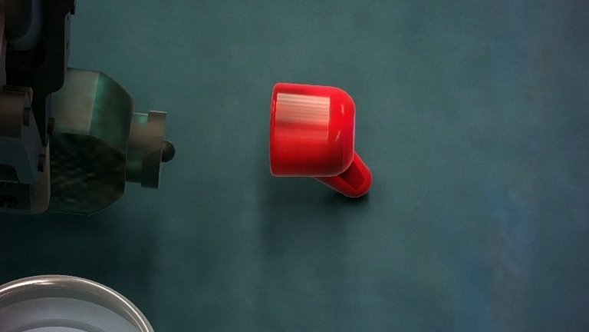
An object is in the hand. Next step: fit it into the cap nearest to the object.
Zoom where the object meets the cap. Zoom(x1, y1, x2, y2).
zoom(20, 0, 320, 300)
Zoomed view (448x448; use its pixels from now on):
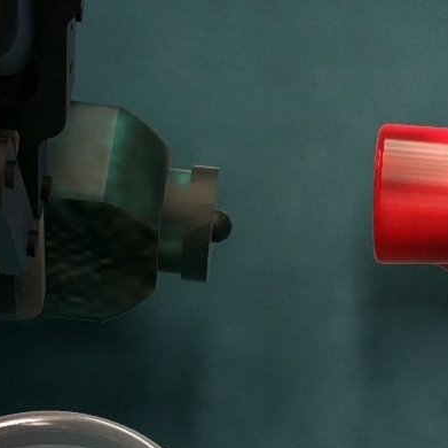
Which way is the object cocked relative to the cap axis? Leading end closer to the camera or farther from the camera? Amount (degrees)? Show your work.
Leading end at [232, 228]
30 mm back along its center line: [83, 212]
If it were straight, that would be at [83, 222]
The difference has a component of 1.6 px closer to the camera
At about 0.76 px/mm, that's 1.6 / 0.76 = 2.1 mm
Its back end leans asin(2.1 / 30) = 4° that way, so its leading end points farther from the camera
Answer: 4° farther
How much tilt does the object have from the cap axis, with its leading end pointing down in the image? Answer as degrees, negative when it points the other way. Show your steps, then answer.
Leading end at [232, 228]
30 mm back along its center line: [83, 212]
If it were straight, that would be at [83, 222]
The difference has a component of 10.3 px up in the image
At about 5.0 px/mm, that's 10.3 / 5.0 = 2.1 mm
Its back end leans asin(2.1 / 30) = 4° that way, so its leading end points down in the image
Answer: 4
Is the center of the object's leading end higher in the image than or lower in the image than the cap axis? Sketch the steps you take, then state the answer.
Leading end at [232, 228], cap at [377, 193]
Gap along the axis ≈ 27.7 mm
Pushed straight in, it lands at [370, 233]
Its miss has a component of 40.0 px down in the image
Scale that way ≈ 4.96 px/mm
Offset = 40.0 / 4.96 = 8.1 mm
Answer: lower
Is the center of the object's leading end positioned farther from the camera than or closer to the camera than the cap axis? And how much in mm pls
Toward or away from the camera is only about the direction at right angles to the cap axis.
Can't tell exactly from this view: probably between 25.0 mm closer and 11.0 mm closer. I'd look again from closer, or from another side.
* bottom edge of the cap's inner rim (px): [375, 254]
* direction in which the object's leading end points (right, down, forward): [0.99, 0.11, 0.01]
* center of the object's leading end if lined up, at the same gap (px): [242, 188]
